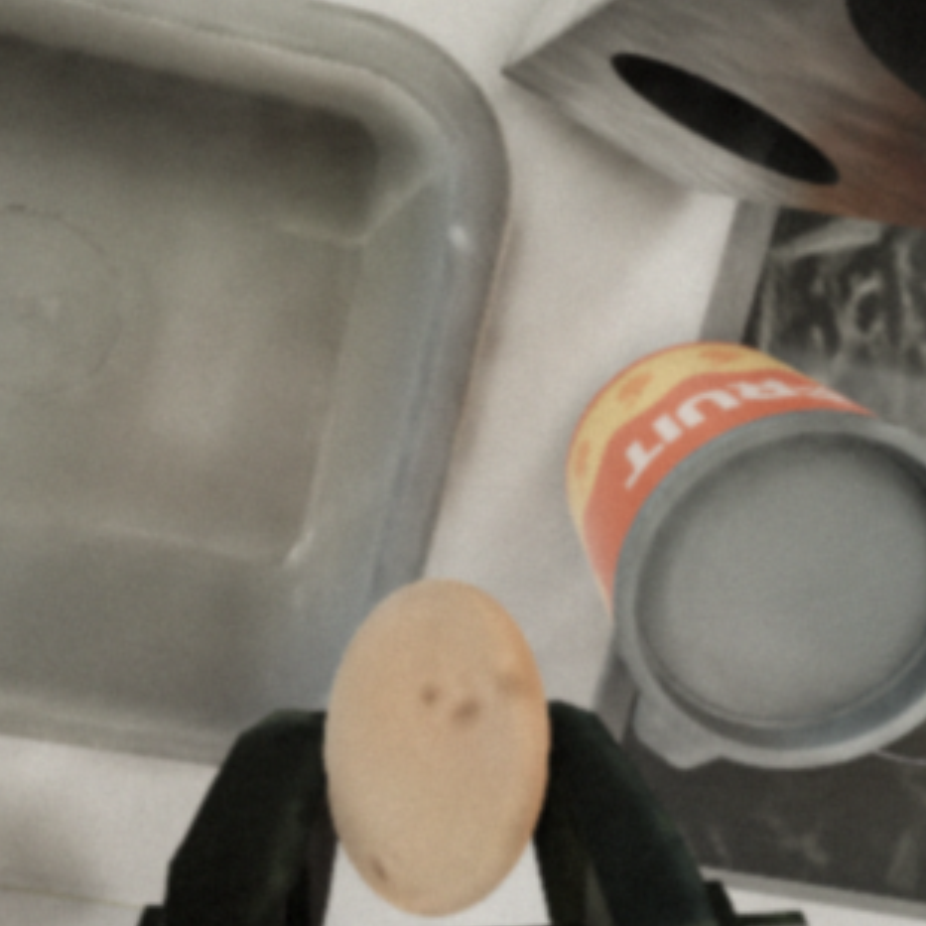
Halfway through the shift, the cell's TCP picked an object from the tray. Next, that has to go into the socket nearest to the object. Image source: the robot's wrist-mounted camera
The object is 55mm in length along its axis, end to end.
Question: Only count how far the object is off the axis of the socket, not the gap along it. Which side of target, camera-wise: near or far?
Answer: Far.
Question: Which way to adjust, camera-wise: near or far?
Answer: Near.
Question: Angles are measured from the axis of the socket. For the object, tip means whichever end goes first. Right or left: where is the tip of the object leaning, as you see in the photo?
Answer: left
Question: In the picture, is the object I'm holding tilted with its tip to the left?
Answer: Yes
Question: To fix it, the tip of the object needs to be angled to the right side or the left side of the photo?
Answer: It needs to be angled to the right side.
